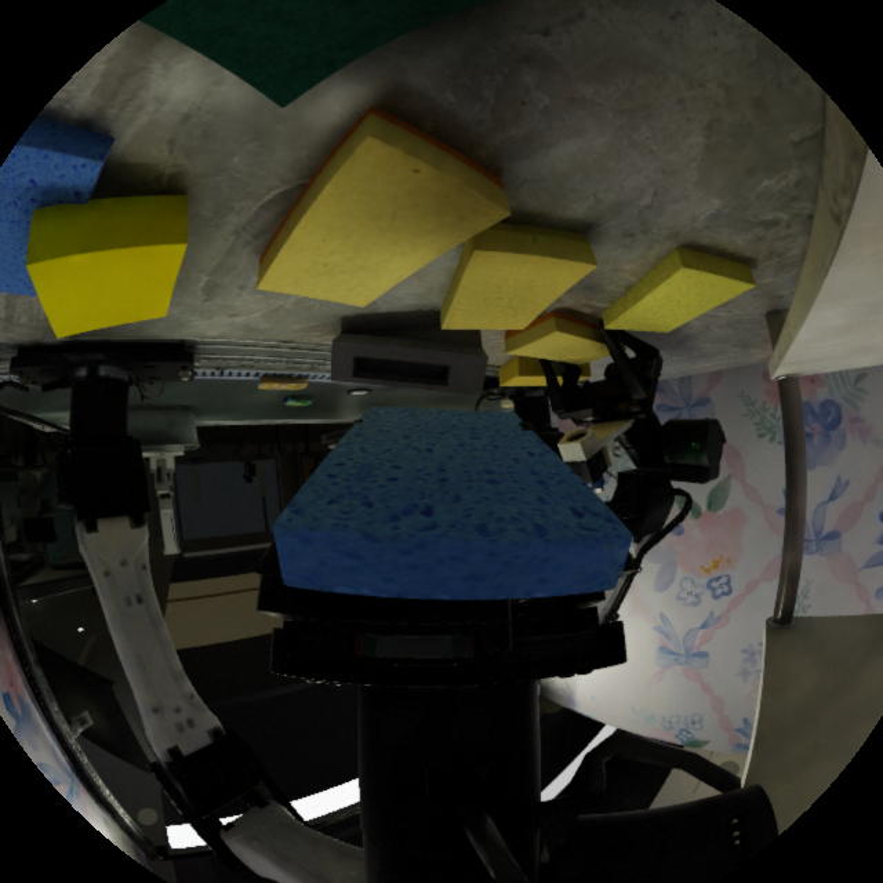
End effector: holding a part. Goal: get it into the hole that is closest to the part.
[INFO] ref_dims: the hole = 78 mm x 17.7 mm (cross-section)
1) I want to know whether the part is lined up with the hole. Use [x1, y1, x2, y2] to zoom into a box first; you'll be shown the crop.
[190, 290, 670, 770]
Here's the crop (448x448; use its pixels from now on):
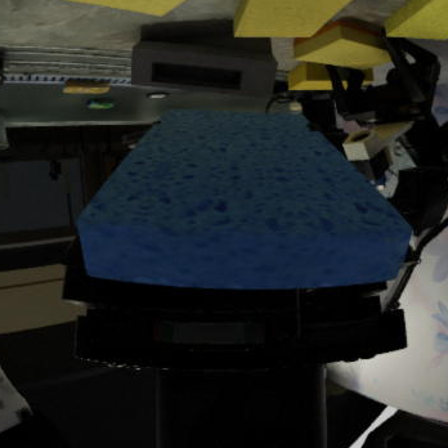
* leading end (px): (234, 124)
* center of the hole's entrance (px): (196, 76)
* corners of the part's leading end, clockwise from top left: (166, 108), (303, 113), (300, 140), (166, 135)
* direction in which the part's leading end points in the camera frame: [-0.02, -0.29, 0.96]
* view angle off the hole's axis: 16.2°

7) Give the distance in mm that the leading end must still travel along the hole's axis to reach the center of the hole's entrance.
Unclear from this far: about 100 to 130 mm. A closer look would help.
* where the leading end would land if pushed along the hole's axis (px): (228, 72)
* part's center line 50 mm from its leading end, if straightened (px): (240, 173)

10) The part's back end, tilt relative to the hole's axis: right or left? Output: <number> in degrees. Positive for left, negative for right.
2.0

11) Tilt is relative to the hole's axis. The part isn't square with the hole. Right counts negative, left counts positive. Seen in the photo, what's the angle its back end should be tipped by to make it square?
-2.0°

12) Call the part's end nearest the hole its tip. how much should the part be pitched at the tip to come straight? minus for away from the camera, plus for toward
+10.2°

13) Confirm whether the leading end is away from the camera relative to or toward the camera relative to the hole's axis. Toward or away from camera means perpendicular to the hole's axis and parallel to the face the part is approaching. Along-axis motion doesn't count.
toward

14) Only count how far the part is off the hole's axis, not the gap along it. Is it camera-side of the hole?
Yes.

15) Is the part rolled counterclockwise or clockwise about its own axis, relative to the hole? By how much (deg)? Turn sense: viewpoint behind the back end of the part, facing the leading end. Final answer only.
counterclockwise, 4.6°

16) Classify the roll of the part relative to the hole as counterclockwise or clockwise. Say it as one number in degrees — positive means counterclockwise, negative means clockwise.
4.6

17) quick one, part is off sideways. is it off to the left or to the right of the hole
to the right

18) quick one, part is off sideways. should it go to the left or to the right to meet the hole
to the left
